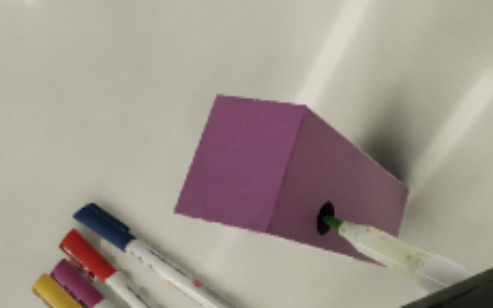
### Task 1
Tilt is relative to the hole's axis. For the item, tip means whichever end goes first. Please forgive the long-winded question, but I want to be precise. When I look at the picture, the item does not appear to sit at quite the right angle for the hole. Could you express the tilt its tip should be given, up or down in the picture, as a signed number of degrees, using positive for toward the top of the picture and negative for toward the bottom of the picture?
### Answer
-13°

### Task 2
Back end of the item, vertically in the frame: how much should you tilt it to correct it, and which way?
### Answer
13°, up

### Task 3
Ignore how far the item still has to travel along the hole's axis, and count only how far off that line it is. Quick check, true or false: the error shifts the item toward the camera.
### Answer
True

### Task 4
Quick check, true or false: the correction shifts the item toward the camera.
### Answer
False
